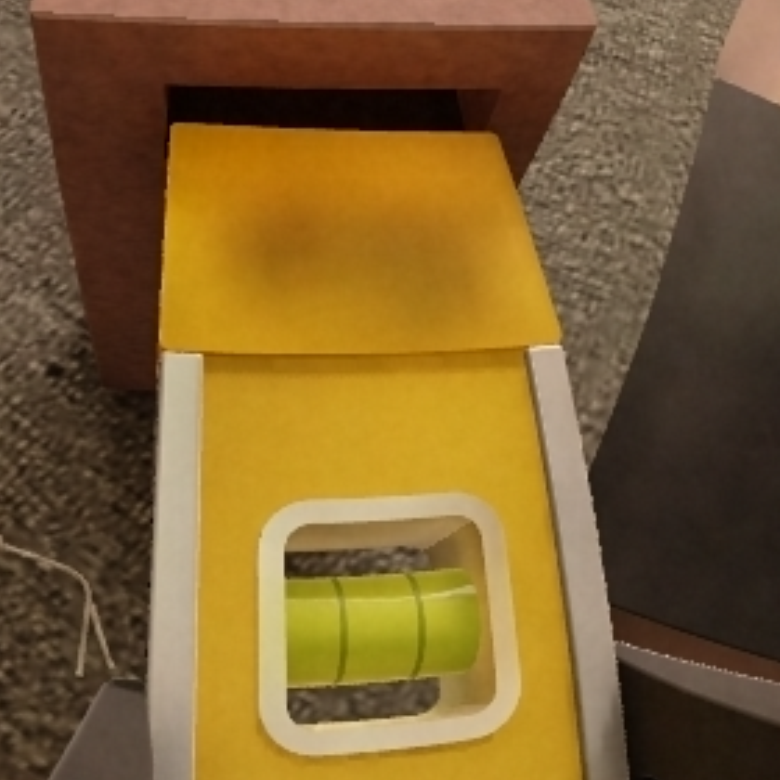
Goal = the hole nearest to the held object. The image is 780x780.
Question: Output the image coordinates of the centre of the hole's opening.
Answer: [329, 128]

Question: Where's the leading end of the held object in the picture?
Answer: [333, 148]

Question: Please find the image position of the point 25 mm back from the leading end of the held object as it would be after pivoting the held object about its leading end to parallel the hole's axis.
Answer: [349, 340]

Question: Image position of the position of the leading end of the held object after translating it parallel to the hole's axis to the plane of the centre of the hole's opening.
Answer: [330, 115]

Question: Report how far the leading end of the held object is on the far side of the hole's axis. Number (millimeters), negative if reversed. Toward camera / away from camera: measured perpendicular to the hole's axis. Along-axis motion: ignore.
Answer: -3

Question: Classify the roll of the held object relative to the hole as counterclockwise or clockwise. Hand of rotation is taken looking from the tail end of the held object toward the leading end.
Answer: clockwise

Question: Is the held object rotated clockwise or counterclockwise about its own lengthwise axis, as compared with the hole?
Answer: clockwise

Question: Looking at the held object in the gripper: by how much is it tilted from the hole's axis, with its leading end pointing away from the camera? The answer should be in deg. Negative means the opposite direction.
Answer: 0

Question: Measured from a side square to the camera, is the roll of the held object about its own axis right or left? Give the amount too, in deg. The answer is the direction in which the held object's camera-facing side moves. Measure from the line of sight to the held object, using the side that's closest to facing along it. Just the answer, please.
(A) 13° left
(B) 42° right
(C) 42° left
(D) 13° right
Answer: D
